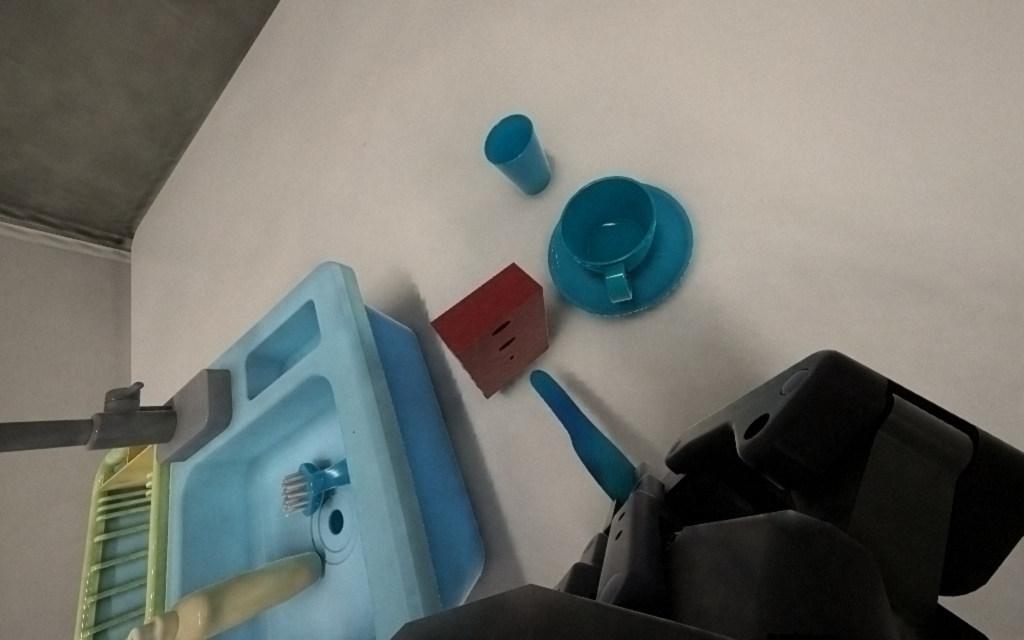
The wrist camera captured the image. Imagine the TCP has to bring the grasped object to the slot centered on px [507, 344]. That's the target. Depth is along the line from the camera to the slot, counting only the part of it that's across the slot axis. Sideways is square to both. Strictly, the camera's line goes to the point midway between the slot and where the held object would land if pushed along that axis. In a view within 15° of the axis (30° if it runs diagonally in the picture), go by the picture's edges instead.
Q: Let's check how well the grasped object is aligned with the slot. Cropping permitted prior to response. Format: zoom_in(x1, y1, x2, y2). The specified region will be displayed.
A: zoom_in(480, 320, 600, 440)
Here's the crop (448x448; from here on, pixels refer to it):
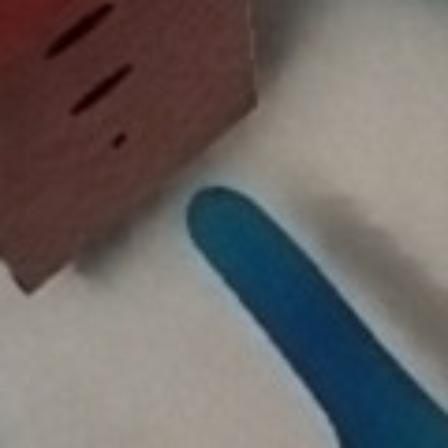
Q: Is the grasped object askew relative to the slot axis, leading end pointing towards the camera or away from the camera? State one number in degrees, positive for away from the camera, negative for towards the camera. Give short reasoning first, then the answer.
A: If it were straight, the grasped object would be seen about 71° from end-on
It's seen about 50° from end-on
Its rear end leans 71 - 50 = 21° towards the camera, so its leading end points away from the camera
Final answer: 21
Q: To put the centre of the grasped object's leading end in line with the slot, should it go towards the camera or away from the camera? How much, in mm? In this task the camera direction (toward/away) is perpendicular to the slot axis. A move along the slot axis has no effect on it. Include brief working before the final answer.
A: Leading end at (200, 194), slot at (101, 90)
Gap along the axis ≈ 21.1 mm
Pushed straight in, it lands at (118, 107)
Its miss has a component of 24.5 px away from the camera
Scale that way ≈ 2.57 px/mm
Offset = 24.5 / 2.57 = 9.5 mm
Final answer: towards, 9.5 mm
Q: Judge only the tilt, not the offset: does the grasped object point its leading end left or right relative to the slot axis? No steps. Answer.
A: right
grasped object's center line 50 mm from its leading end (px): (392, 424)
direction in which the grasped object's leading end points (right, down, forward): [-0.45, -0.47, 0.76]
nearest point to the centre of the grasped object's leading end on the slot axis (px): (185, 180)
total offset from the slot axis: 9.6 mm
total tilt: 21°
